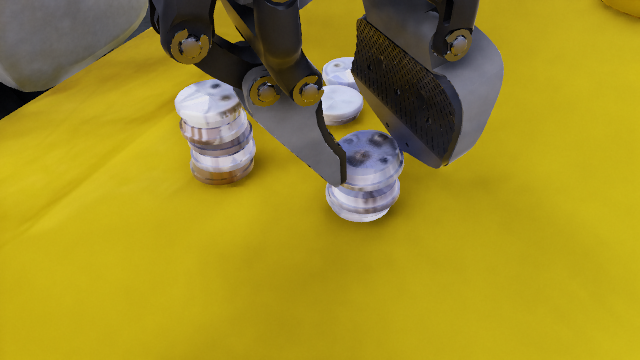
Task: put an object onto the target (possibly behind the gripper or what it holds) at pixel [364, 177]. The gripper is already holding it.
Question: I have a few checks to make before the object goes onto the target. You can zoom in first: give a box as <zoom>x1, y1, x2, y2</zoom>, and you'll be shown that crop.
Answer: <zoom>300, 130, 430, 260</zoom>
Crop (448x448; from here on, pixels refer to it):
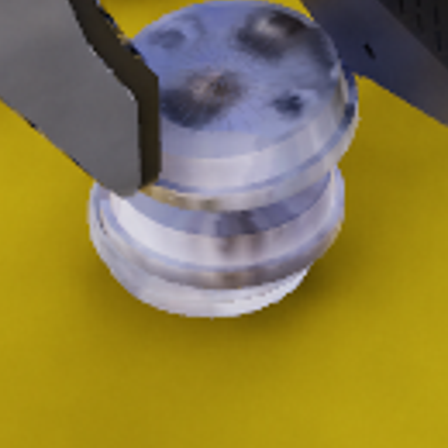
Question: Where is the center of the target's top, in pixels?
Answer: (221, 163)
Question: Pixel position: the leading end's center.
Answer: (230, 122)
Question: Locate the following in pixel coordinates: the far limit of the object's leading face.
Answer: (229, 36)
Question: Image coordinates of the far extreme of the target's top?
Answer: (222, 94)
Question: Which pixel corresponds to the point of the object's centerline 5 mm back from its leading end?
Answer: (224, 86)
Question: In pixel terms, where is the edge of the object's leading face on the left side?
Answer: (103, 131)
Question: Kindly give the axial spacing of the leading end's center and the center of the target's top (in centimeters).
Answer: 0.8
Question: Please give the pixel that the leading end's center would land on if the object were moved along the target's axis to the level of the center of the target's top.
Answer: (229, 179)
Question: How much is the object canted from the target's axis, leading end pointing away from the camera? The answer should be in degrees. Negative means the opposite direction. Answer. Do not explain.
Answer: 6
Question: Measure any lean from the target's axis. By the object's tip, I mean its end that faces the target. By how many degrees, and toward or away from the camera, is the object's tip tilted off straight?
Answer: 6 degrees, away from the camera.
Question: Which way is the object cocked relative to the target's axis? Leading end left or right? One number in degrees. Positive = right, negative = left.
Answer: 7
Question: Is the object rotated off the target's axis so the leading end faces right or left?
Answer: Right
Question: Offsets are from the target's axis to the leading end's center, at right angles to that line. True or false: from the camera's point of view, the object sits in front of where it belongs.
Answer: True
